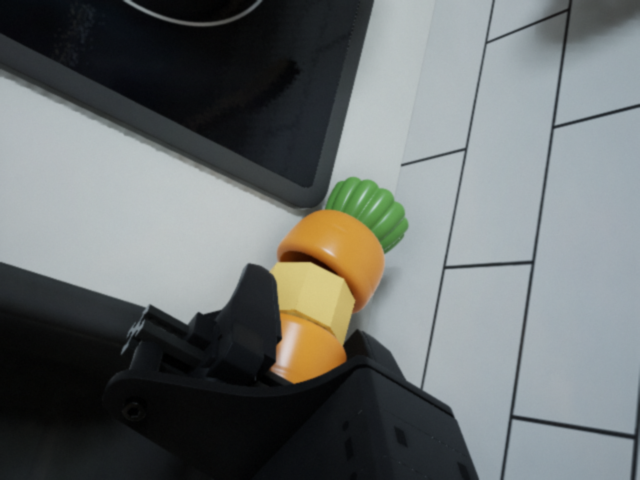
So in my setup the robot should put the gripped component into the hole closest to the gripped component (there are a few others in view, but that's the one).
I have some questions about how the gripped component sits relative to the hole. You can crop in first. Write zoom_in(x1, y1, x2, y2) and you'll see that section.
zoom_in(210, 200, 410, 400)
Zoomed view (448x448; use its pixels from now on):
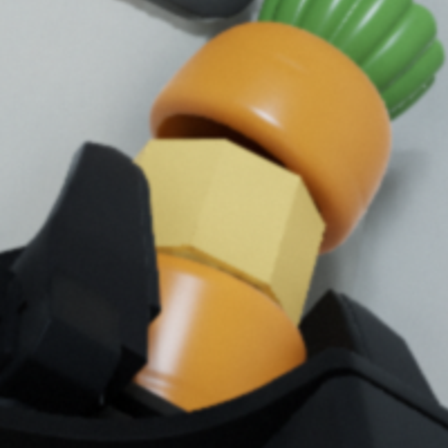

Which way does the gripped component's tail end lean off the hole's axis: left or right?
right

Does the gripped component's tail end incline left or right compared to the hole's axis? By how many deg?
right, 16 deg

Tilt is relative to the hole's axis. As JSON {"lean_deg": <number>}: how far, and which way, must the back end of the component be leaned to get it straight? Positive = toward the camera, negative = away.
{"lean_deg": -9}

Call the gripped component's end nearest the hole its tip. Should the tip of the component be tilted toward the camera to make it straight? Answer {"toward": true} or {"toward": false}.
{"toward": true}

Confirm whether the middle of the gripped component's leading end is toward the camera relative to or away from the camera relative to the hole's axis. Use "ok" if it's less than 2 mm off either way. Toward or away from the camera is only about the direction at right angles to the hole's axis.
toward

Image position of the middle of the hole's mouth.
(239, 183)

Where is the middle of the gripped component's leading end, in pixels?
(222, 199)

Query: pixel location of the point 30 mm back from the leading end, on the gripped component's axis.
(162, 378)

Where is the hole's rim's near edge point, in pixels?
(266, 147)

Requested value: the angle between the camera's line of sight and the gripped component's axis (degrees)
59 deg

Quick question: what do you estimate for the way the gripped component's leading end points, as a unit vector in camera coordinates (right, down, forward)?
[0.26, -0.77, 0.59]

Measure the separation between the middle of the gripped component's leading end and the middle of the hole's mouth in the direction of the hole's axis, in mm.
6 mm

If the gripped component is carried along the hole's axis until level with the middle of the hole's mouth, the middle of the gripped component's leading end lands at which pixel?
(242, 172)

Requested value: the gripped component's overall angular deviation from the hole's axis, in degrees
18 deg
